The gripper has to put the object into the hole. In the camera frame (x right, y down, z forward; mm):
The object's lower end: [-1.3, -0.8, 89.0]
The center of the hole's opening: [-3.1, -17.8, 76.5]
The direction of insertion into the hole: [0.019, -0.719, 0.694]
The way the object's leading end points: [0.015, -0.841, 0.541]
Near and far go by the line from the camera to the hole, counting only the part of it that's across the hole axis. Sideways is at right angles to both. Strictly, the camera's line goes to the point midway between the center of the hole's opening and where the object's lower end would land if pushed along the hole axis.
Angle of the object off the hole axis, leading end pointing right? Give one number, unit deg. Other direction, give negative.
-1
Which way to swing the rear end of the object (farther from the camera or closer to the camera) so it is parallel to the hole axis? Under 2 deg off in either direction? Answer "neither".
closer
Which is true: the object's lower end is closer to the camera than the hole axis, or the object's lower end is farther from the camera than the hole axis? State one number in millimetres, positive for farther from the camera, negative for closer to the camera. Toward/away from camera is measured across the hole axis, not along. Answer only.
+20.6
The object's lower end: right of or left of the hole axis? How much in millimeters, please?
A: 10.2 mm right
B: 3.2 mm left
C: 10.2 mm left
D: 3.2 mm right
D
